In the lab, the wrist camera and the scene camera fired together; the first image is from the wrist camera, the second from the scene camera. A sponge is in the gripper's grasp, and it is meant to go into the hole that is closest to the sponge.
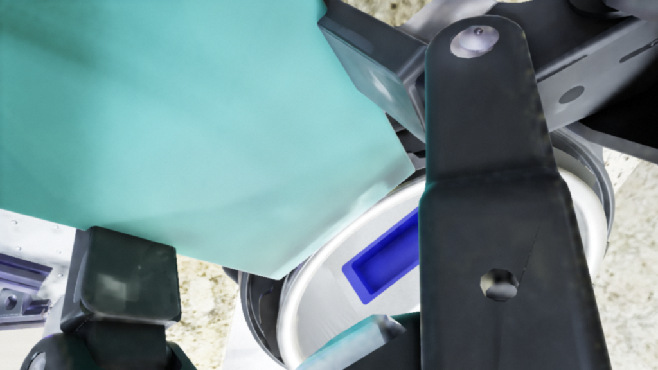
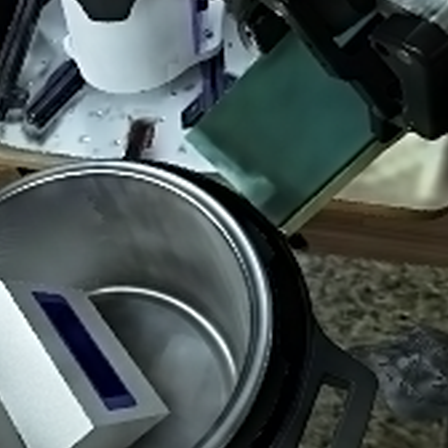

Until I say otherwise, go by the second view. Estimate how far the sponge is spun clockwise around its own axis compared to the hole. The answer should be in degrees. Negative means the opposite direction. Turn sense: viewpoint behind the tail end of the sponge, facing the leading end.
1

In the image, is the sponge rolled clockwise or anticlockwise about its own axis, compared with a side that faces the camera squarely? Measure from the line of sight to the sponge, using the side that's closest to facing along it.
Clockwise

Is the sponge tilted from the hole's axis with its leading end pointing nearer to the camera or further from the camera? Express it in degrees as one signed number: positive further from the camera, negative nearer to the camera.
-4
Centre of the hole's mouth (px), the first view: (398, 250)
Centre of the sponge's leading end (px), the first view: (330, 205)
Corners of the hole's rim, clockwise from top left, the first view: (350, 264), (424, 206), (450, 234), (370, 295)
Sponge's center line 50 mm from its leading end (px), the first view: (258, 149)
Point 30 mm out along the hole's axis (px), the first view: (389, 242)
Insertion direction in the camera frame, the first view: [0.38, 0.35, 0.86]
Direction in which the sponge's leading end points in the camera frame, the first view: [0.43, 0.38, 0.82]
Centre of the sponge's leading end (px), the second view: (234, 186)
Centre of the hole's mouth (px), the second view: (83, 347)
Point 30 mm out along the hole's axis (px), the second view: (116, 315)
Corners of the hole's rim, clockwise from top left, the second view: (39, 301), (66, 303), (129, 395), (103, 398)
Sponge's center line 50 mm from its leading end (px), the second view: (314, 109)
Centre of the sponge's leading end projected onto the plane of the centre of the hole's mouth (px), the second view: (78, 341)
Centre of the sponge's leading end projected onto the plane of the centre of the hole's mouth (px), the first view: (393, 254)

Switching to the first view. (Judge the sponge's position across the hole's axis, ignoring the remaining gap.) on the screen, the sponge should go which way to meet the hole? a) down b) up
b

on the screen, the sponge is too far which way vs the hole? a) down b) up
a
